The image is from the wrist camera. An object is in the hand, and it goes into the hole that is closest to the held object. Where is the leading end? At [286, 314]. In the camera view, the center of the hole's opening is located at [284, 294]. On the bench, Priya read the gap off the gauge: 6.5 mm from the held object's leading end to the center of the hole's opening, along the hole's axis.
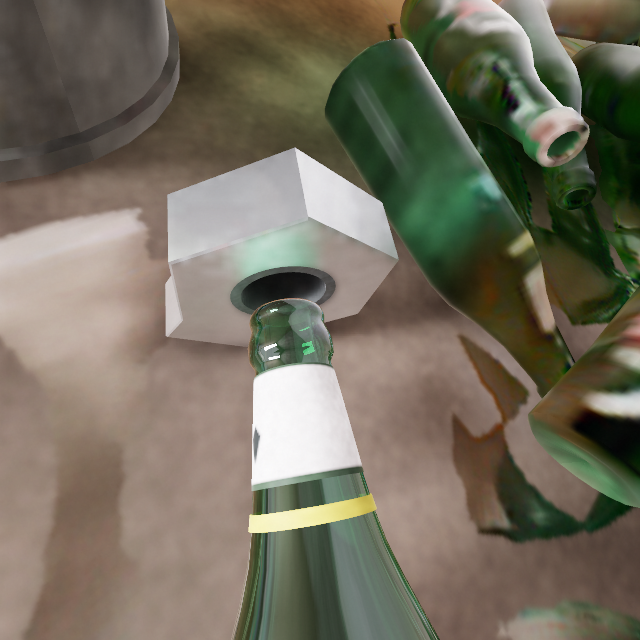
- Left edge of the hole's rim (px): [241, 300]
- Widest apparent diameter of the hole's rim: 86 px
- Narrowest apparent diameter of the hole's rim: 40 px
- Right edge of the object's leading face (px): [321, 309]
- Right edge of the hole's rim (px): [326, 288]
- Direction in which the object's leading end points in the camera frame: [-0.16, -0.90, 0.40]
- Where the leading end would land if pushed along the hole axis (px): [283, 298]

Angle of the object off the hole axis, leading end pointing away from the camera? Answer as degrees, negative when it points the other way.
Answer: 1

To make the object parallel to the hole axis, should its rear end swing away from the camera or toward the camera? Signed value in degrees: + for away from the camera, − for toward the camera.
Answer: 1

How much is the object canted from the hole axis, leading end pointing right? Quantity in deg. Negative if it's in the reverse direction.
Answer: 1

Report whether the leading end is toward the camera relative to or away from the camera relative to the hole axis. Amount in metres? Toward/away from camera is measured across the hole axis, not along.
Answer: 0.0028 m away

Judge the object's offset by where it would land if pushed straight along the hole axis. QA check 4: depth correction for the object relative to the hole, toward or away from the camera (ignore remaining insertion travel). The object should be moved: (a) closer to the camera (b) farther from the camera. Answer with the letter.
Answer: a
